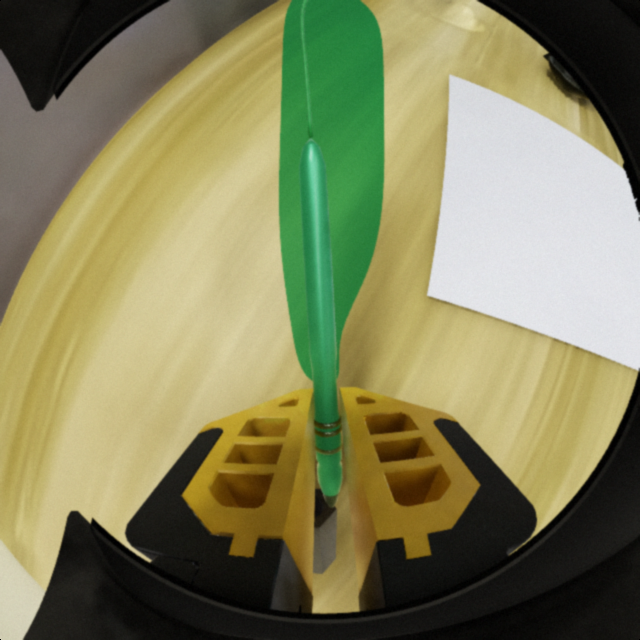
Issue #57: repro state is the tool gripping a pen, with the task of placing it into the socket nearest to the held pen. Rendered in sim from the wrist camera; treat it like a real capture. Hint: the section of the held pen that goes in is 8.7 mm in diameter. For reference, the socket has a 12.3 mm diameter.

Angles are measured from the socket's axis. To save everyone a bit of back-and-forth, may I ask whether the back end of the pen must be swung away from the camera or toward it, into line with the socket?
Toward
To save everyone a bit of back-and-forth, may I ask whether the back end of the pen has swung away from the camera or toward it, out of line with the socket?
Away
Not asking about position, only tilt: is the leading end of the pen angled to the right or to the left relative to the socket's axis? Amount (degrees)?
1° right
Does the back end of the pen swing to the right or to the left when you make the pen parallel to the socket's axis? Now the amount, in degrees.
1° right
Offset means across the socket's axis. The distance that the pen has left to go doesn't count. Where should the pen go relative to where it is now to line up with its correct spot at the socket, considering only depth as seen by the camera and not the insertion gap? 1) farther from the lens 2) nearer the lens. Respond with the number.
1
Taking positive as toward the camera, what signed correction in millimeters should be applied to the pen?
-3 mm
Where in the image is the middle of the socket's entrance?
(308, 506)
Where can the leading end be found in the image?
(331, 506)
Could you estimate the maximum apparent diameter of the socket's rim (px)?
31
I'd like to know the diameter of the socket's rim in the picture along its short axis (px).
24
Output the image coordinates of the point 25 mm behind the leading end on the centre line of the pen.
(328, 456)
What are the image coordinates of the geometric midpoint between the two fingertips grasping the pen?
(325, 399)
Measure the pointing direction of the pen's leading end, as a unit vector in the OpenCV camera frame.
[0.06, 0.98, 0.21]
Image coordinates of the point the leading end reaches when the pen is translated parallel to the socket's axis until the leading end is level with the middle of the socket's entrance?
(331, 510)
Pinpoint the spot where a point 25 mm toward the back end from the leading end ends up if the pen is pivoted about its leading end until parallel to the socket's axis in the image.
(331, 465)
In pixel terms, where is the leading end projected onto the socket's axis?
(307, 502)
